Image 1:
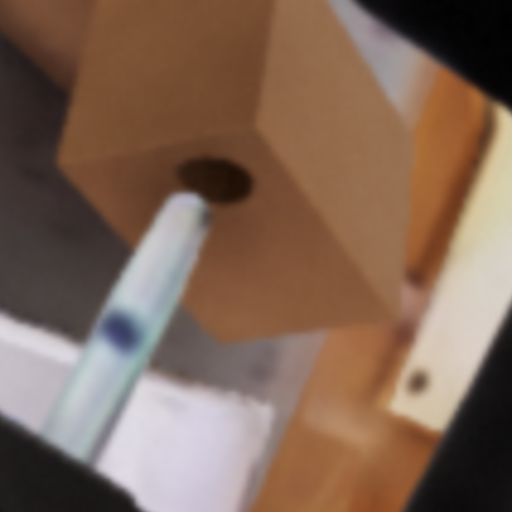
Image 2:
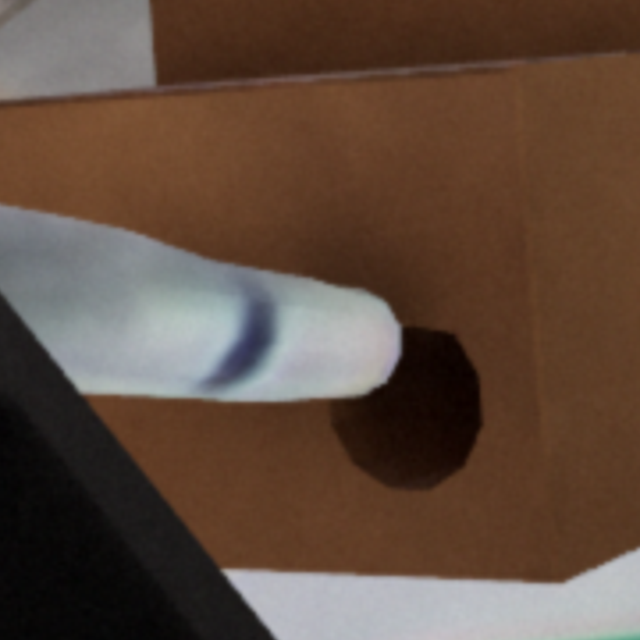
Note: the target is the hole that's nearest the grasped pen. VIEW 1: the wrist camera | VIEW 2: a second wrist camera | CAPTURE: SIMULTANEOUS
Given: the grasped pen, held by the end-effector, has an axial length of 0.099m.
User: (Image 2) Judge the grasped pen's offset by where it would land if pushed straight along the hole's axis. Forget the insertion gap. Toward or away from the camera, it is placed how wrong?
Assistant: Too far away from the camera
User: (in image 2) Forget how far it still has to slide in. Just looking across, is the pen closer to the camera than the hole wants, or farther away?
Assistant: farther away
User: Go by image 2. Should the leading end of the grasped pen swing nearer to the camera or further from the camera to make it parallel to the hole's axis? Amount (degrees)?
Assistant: nearer, 12°
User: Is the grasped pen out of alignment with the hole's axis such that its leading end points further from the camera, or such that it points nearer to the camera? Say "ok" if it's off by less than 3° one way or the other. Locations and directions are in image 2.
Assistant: further
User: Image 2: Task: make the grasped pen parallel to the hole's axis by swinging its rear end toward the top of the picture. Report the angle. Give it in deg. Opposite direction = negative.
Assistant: -7
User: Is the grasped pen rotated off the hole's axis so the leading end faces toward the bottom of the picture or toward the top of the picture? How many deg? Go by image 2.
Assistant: down, 7°
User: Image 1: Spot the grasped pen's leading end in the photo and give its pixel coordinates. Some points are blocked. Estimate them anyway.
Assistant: [193, 202]
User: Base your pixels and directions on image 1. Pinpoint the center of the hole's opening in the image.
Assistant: [213, 181]
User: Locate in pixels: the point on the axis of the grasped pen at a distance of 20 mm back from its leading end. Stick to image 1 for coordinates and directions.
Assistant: [138, 311]
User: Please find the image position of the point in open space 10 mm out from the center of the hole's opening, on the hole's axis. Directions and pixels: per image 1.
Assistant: [203, 240]
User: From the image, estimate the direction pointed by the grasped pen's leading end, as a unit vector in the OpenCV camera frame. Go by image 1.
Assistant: [0.38, -0.69, 0.61]
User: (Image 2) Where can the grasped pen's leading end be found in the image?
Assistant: [360, 342]
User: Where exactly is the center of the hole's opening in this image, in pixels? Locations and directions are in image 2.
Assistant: [403, 399]
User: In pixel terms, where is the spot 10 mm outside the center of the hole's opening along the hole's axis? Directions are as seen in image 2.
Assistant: [320, 424]
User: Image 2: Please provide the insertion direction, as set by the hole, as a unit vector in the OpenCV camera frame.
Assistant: [0.55, -0.03, 0.84]
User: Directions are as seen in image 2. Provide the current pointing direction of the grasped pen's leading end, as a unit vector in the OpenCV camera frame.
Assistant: [0.40, 0.15, 0.90]
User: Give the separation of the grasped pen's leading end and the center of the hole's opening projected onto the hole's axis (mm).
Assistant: 2 mm
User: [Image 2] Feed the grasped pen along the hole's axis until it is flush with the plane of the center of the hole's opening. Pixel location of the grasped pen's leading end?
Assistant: [374, 339]
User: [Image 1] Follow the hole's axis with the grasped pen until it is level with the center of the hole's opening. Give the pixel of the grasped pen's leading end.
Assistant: [195, 192]
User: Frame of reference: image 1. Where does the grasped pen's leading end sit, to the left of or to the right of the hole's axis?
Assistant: left
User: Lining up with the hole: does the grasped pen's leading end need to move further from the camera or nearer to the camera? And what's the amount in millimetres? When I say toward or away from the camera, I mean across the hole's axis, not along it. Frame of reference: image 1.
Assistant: nearer, 4 mm
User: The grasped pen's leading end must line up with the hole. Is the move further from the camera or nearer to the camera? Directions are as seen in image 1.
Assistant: nearer
